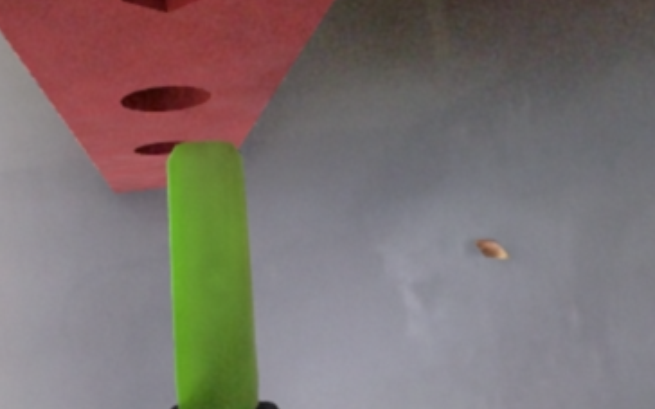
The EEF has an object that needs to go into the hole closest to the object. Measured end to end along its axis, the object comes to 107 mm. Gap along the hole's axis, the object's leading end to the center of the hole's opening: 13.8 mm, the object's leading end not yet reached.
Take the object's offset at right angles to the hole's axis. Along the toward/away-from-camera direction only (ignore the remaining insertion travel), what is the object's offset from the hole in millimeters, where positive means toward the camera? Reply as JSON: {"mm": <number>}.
{"mm": 9.5}

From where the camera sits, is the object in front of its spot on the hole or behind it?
in front

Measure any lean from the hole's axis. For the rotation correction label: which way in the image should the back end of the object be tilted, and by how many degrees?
Right, 4.5°

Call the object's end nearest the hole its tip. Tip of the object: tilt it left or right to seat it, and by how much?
Left by 4.5°

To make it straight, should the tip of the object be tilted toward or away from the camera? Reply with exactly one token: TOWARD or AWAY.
AWAY

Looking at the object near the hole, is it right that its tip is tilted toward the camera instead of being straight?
Yes

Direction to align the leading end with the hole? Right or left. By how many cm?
0.68 cm left

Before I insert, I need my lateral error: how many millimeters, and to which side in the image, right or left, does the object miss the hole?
6.8 mm, right

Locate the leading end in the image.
(204, 144)

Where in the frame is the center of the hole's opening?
(166, 99)

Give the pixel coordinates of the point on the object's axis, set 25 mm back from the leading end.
(211, 266)

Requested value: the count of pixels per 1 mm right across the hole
4.4

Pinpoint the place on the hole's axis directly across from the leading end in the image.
(174, 160)

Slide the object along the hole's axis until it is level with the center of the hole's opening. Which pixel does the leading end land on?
(195, 78)
